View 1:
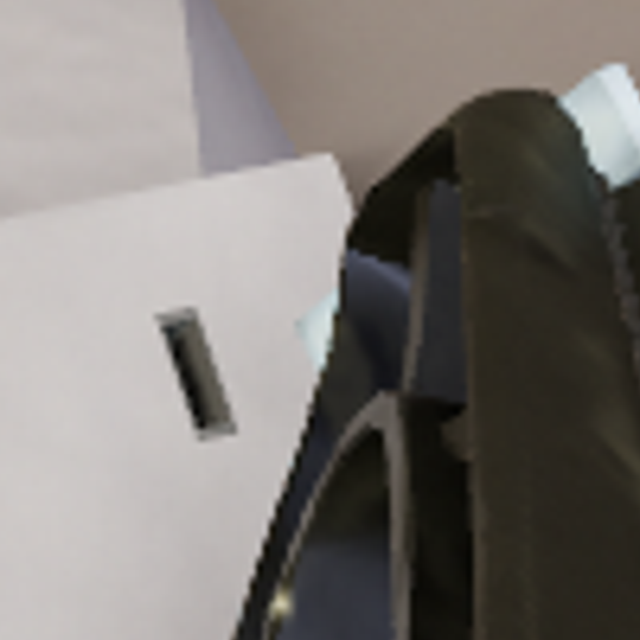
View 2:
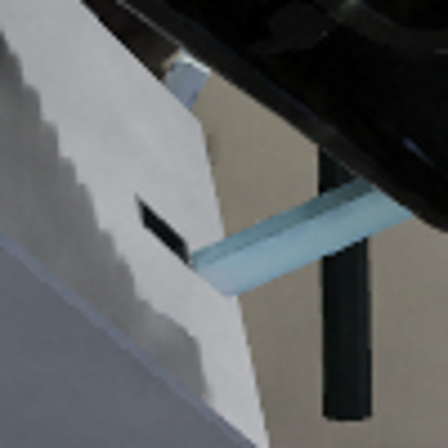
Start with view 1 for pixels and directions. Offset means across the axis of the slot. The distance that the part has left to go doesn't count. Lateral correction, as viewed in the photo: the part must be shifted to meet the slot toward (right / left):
Left

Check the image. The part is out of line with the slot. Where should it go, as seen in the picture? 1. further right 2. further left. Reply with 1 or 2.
2

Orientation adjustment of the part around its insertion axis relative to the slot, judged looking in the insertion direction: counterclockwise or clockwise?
clockwise

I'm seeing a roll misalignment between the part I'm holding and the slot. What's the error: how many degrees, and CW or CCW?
7.0° CCW

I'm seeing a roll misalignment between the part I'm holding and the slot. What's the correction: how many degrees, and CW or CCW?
7.0° CW
